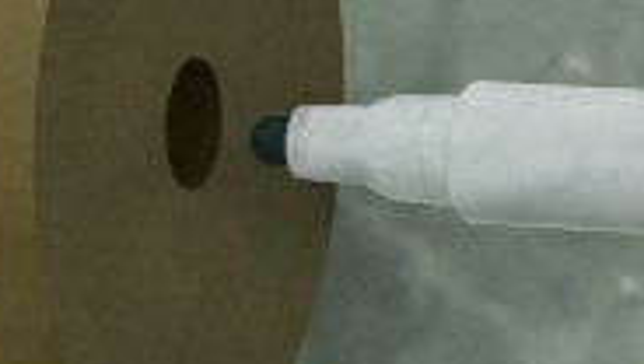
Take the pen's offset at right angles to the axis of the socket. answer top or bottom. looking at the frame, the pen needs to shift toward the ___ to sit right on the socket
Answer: top
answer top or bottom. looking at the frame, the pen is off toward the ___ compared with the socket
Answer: bottom
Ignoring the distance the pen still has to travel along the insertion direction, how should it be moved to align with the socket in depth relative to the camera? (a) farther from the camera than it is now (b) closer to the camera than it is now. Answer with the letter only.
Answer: a
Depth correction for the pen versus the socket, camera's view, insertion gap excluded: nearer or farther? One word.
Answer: farther
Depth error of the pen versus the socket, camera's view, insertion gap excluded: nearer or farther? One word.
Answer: nearer
